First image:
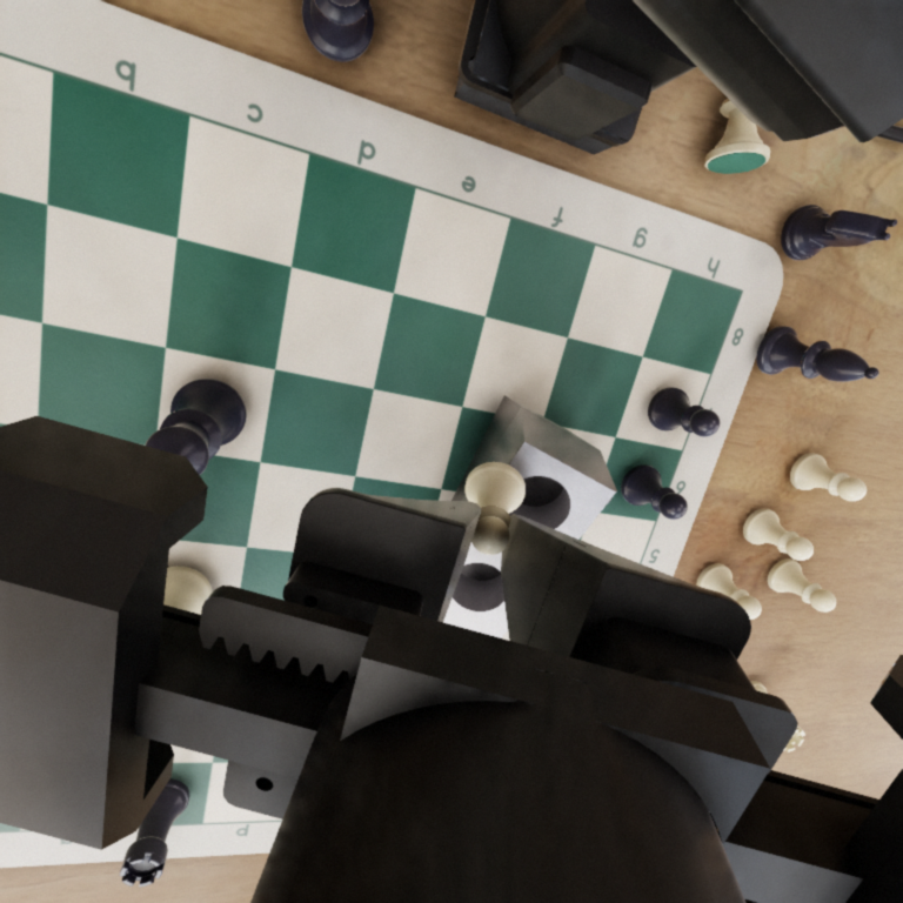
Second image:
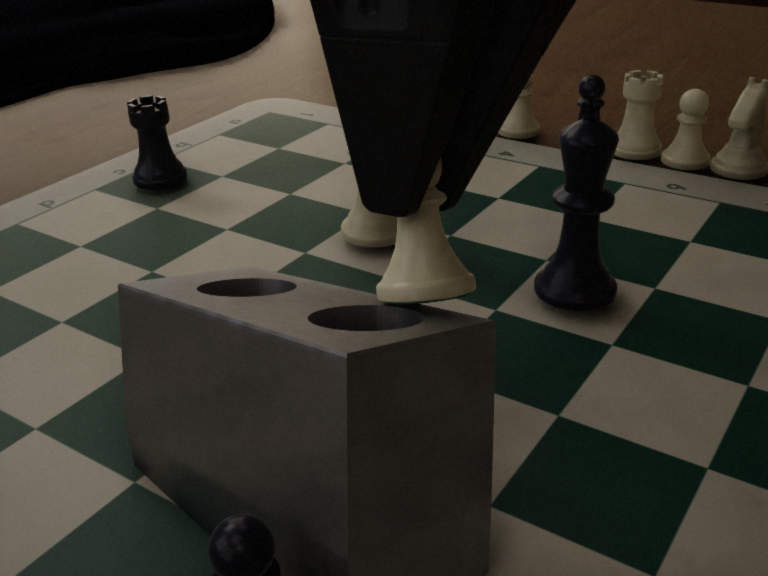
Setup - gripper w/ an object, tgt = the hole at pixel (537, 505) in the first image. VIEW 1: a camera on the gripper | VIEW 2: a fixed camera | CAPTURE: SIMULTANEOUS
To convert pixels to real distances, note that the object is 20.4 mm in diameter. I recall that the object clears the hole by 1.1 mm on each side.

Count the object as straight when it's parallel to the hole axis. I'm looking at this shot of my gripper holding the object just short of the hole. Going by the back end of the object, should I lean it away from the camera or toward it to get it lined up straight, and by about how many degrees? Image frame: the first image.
Toward the camera, 7°

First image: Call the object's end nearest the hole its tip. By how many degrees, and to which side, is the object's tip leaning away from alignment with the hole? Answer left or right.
3 degrees, right

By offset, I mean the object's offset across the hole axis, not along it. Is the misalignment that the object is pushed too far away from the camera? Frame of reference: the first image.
No

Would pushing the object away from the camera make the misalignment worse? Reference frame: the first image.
No

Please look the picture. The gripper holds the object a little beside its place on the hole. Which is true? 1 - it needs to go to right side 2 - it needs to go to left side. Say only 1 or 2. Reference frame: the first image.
1
